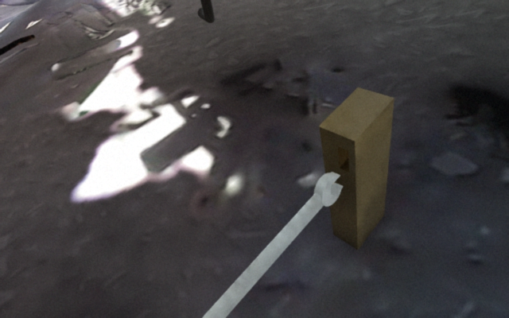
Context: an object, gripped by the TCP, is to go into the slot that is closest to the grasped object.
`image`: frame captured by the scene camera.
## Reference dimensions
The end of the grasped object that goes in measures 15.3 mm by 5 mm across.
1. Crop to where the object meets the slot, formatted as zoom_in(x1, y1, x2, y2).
zoom_in(240, 110, 380, 250)
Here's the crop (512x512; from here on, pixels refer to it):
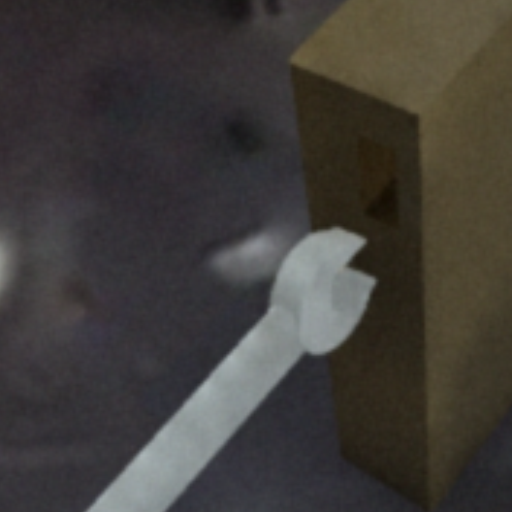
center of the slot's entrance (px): x=378, y=183
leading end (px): x=356, y=253
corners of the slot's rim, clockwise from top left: x=356, y=132, x=395, y=149, x=399, y=230, x=362, y=213
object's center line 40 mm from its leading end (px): x=158, y=475
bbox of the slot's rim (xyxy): [356, 132, 399, 230]
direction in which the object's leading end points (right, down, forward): [0.68, -0.63, 0.37]
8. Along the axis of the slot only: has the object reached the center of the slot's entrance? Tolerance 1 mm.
no
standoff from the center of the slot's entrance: 7.2 mm
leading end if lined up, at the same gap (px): x=345, y=219
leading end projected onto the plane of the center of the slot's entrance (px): x=388, y=217
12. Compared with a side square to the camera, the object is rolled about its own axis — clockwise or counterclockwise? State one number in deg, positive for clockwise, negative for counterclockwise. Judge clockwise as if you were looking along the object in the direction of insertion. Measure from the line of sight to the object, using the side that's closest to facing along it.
-34
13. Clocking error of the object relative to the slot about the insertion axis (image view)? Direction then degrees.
CCW 8 deg
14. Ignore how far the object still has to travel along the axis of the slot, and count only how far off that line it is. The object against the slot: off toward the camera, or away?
away
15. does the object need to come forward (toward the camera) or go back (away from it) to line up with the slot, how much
forward, 5.0 mm
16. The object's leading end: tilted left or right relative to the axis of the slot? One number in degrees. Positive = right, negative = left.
0
